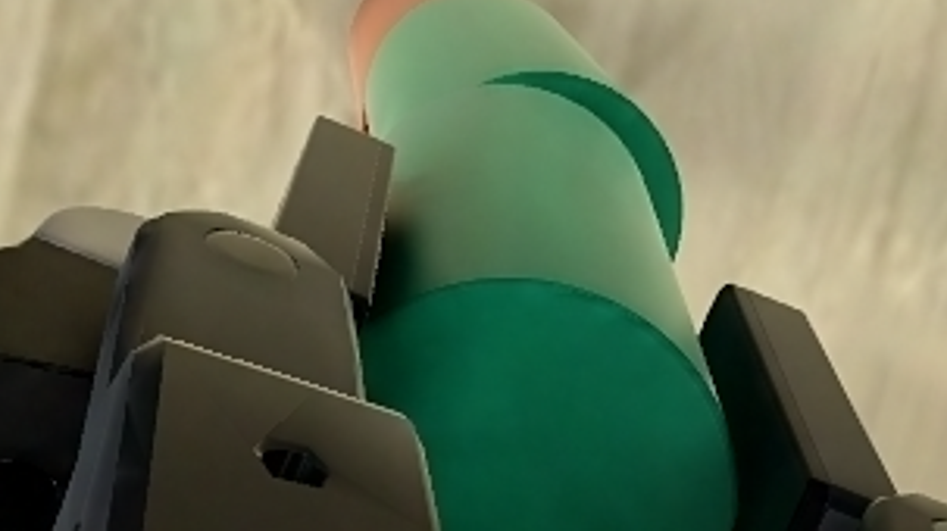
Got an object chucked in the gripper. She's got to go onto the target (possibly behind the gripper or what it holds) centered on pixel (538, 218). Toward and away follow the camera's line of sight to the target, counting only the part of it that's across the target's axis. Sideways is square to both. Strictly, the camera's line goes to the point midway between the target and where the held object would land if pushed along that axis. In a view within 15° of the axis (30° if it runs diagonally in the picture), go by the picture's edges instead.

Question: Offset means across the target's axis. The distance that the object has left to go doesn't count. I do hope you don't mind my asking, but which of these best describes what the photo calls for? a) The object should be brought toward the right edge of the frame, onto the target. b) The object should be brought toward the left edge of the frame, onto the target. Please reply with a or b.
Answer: a
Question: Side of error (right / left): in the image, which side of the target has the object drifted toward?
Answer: Left
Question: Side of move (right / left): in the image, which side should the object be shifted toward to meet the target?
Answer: Right
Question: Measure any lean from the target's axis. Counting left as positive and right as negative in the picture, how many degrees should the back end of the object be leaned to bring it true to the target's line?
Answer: -6°
